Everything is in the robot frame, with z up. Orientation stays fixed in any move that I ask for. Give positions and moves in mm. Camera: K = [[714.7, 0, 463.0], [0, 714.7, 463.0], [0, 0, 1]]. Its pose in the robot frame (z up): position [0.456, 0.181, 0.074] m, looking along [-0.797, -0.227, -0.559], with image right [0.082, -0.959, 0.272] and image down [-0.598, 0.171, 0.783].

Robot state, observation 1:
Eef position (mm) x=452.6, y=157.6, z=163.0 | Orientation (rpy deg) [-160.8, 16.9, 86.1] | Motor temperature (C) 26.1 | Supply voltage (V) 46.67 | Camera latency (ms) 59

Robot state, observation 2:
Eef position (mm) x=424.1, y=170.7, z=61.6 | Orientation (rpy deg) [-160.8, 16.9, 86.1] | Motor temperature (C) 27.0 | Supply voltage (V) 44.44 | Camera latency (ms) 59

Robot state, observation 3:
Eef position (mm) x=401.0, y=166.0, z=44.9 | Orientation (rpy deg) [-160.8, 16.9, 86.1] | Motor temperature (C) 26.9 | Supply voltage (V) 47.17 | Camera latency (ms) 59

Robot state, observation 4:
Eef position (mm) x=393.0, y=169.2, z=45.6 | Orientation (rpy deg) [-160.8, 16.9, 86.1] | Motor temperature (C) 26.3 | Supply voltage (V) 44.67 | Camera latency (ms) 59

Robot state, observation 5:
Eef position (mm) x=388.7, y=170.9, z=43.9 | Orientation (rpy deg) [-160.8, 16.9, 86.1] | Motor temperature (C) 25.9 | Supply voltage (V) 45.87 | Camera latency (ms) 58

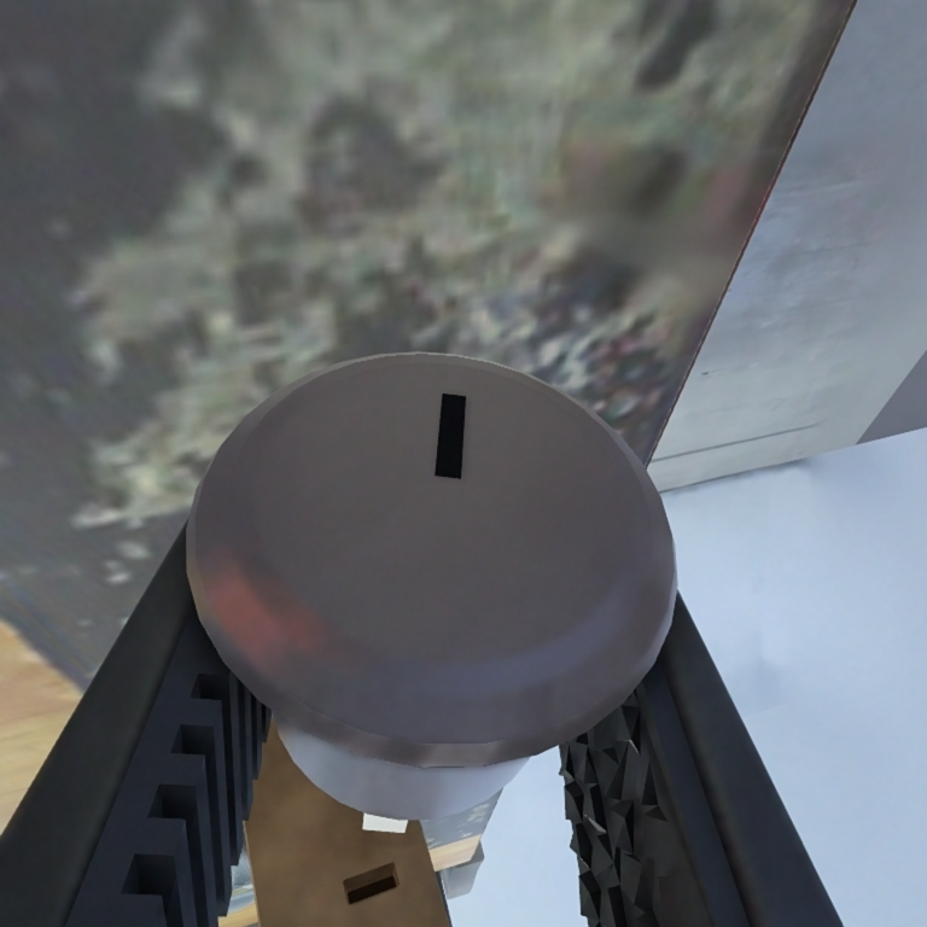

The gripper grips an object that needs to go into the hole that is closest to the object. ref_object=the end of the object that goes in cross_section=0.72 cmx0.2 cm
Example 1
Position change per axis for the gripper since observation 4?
x=-4.3, y=1.7, z=-1.7
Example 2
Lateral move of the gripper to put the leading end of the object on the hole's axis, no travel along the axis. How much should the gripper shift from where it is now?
x=0.0, y=3.8, z=7.4
